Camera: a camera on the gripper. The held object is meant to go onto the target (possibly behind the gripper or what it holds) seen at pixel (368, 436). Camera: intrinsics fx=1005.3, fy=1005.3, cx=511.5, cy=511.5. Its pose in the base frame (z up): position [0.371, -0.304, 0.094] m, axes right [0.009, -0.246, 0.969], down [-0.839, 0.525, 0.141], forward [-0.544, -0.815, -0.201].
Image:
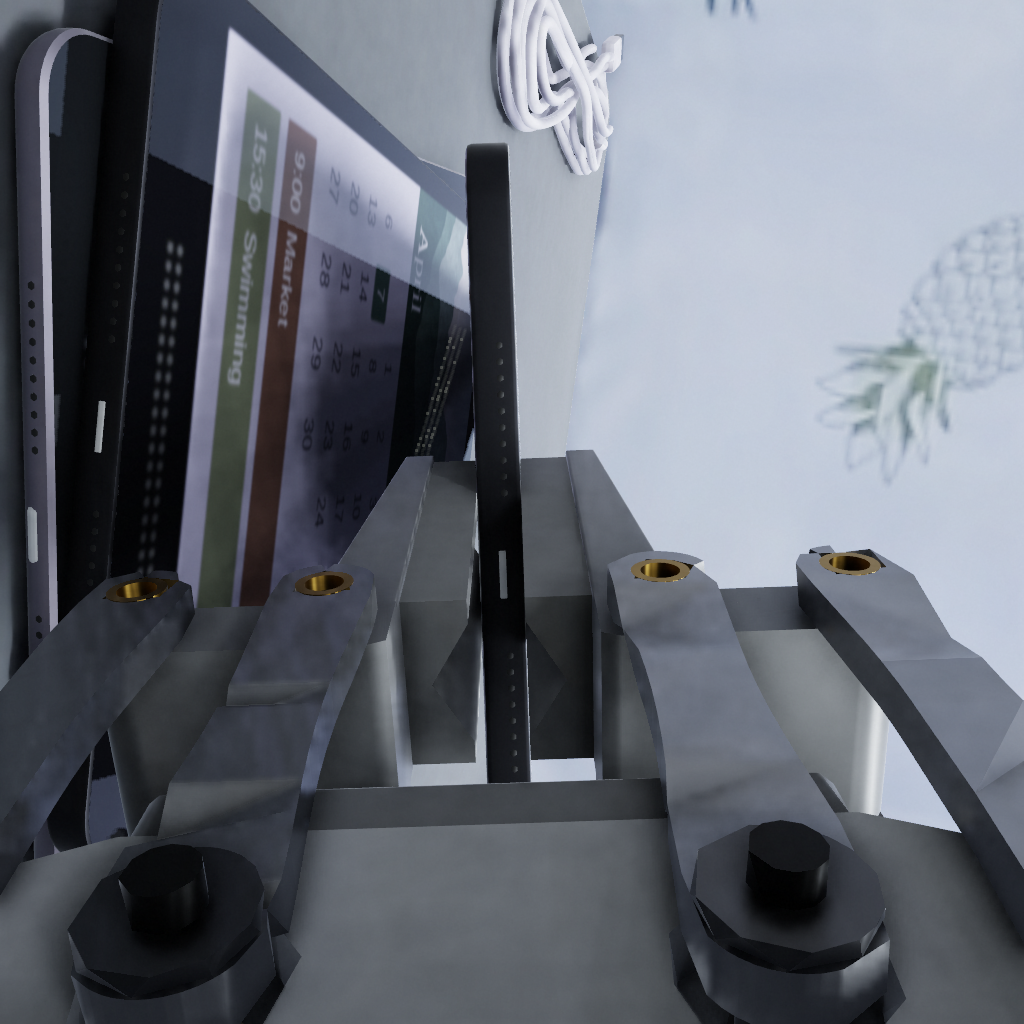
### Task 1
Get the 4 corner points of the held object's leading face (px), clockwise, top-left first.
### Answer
(461, 120), (496, 329), (510, 721), (494, 1021)

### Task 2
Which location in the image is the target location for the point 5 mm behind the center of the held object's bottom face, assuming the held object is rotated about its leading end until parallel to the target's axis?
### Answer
(515, 544)

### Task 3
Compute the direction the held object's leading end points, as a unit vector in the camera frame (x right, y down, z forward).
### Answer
[-1.00, 0.04, 0.01]

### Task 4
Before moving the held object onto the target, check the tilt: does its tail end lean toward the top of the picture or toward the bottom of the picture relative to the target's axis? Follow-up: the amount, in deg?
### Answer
Up, 10°

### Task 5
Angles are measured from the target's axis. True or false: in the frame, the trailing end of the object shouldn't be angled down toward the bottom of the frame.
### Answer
False

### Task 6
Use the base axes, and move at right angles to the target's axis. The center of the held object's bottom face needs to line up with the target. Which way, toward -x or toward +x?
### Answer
+x

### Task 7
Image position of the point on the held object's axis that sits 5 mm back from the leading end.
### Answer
(516, 540)

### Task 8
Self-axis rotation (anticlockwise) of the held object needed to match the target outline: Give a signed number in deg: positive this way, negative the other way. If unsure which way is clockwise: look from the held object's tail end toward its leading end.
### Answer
+3

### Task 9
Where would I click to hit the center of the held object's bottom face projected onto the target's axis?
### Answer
(489, 452)

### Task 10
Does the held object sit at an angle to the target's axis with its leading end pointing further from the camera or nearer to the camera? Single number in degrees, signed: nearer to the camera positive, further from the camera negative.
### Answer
+11

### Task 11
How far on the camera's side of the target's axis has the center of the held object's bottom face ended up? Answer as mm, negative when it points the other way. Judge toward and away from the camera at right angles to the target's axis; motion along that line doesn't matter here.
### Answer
-19

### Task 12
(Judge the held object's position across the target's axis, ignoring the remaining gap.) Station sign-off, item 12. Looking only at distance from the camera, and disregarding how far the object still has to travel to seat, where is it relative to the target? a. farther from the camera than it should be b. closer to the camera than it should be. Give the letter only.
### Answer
a

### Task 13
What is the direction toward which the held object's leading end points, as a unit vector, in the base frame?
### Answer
[-0.05, 0.26, -0.97]

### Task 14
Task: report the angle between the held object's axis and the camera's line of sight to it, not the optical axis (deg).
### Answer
88°

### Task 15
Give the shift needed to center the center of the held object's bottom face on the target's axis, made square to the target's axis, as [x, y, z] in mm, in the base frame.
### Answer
[27.5, 5.1, 0.0]

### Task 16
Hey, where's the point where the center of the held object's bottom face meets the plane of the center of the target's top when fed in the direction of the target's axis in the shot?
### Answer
(383, 524)

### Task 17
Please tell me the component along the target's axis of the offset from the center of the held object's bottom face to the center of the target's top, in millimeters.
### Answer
29 mm

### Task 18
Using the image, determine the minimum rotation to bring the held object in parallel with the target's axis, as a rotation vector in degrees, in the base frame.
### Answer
[-15, -3, 0]

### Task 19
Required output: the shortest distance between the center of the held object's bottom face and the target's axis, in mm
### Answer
28 mm

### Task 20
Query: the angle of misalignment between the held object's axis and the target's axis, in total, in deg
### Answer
15°
